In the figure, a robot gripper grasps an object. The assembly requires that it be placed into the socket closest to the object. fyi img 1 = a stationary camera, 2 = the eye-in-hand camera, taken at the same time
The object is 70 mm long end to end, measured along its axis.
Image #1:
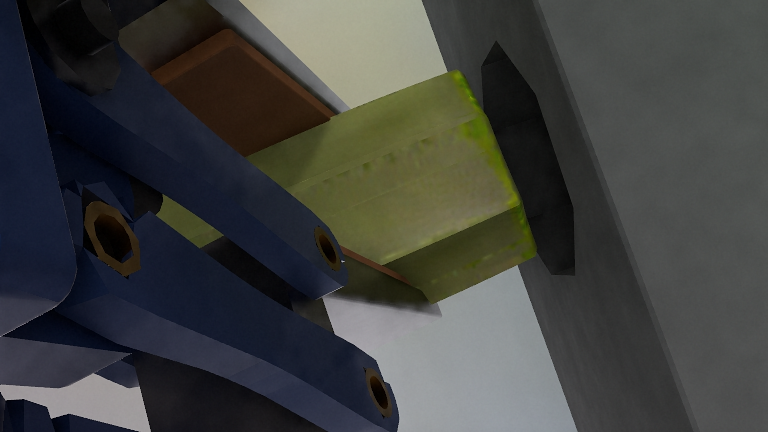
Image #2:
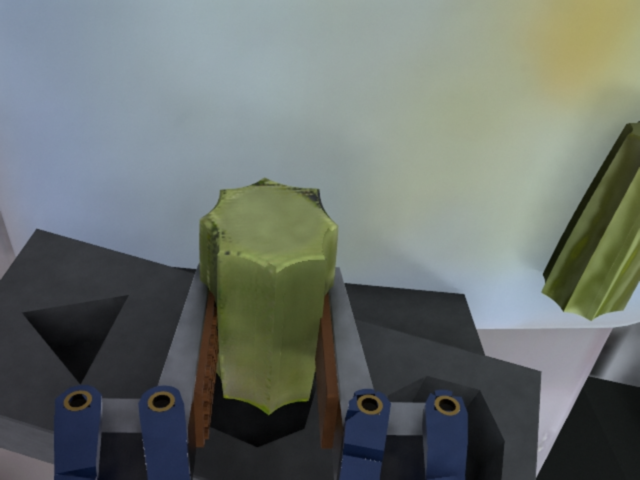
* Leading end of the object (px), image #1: (497, 161)
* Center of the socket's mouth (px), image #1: (523, 162)
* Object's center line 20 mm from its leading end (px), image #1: (401, 202)
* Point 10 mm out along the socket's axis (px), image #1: (472, 179)
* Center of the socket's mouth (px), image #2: (256, 381)
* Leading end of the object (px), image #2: (267, 366)
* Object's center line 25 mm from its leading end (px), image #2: (269, 322)
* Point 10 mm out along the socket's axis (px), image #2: (257, 369)
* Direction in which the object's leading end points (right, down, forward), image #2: [-0.08, 0.72, 0.69]
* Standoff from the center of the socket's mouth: 3.3 mm
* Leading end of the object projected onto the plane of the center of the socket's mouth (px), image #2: (266, 370)
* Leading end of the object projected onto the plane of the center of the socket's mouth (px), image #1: (513, 156)
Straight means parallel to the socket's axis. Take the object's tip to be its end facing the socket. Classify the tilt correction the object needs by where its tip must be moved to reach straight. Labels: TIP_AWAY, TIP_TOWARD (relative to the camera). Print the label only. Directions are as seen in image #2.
TIP_AWAY
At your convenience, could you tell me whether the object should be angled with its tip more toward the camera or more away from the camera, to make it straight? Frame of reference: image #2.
Away
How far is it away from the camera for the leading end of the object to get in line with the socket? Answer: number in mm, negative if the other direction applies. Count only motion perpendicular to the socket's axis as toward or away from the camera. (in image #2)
-4.3
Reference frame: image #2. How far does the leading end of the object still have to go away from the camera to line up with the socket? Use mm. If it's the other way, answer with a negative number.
-4.3
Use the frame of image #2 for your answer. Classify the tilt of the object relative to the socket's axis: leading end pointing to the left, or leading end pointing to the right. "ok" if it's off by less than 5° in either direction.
ok
